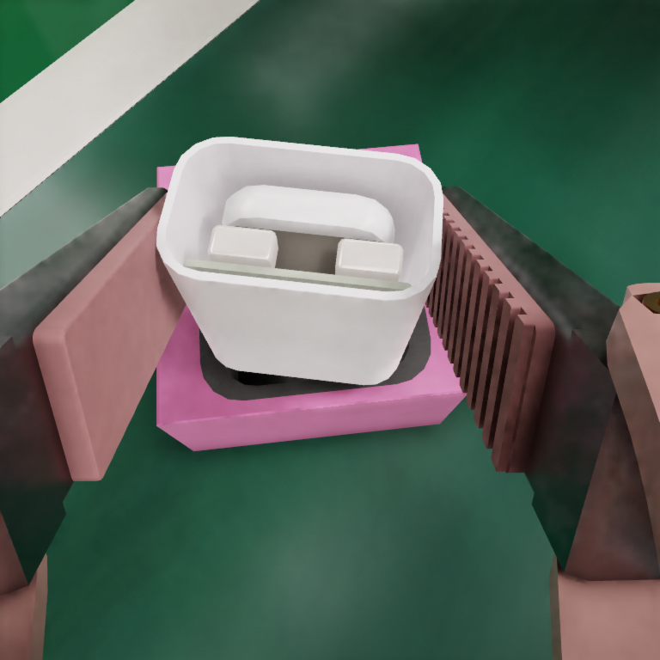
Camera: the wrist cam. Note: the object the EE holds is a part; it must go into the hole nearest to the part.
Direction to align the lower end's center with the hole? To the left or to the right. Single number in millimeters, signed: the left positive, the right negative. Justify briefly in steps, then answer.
Lower end at (308, 326), hole at (313, 322)
Gap along the axis ≈ 5.8 mm
Pushed straight in, it lands at (309, 335)
Its miss has a component of 5.0 px to the left
Scale that way ≈ 4.09 px/mm
Offset = 5.0 / 4.09 = 1.2 mm
So: -1.2
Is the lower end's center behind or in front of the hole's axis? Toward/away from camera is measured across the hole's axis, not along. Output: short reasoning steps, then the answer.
Lower end at (308, 326), hole at (313, 322)
Gap along the axis ≈ 5.8 mm
Pushed straight in, it lands at (309, 335)
Its miss has a component of 12.9 px toward the viewer
Scale that way ≈ 3.81 px/mm
Offset = 12.9 / 3.81 = 3.4 mm
So: In front
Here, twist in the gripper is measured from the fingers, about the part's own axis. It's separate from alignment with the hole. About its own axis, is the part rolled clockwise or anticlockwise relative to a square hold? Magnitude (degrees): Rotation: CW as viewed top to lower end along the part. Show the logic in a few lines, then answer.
Across its lower end, its midline runs from (218, 316) to (399, 337)
Square in the fingers, that would run from (217, 328) to (399, 325)
So it's rolled about 8° clockwise
So: 8° clockwise
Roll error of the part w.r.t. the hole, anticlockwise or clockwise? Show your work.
Across its lower end, its midline runs from (218, 316) to (399, 337)
Matched to the hole, that would run from (217, 335) to (398, 318)
So it's rolled about 13° clockwise
So: Clockwise
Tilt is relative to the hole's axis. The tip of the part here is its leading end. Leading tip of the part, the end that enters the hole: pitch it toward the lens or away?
Away
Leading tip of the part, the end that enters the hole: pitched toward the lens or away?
Toward the lens
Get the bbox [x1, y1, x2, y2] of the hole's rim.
[220, 265, 409, 385]
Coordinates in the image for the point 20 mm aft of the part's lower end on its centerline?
(306, 287)
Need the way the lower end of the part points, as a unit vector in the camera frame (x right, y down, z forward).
[-0.02, 0.39, 0.92]
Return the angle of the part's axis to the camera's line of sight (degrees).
23
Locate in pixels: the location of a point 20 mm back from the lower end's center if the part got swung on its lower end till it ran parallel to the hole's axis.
(305, 290)
